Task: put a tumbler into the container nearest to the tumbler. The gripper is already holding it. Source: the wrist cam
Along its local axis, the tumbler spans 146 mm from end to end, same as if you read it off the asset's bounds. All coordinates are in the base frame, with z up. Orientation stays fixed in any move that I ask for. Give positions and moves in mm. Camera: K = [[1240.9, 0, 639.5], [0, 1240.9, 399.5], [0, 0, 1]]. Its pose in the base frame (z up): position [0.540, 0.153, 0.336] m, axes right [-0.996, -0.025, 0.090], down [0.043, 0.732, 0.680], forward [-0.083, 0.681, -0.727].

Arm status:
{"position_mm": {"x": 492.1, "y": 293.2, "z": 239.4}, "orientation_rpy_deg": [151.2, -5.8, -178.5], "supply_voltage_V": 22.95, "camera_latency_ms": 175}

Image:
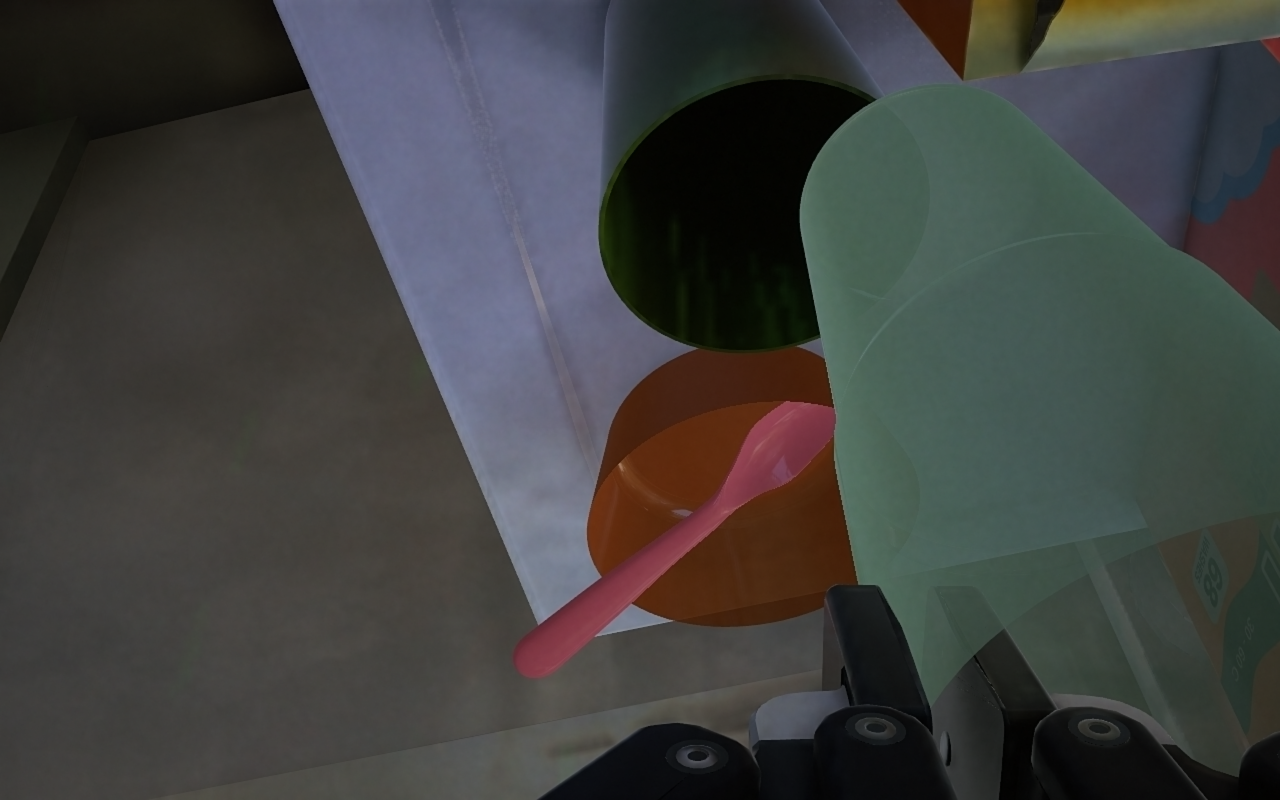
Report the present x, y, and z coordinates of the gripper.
{"x": 492.1, "y": 293.2, "z": 239.4}
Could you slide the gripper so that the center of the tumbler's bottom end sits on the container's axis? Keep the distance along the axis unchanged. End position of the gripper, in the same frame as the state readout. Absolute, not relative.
{"x": 521.7, "y": 311.0, "z": 239.4}
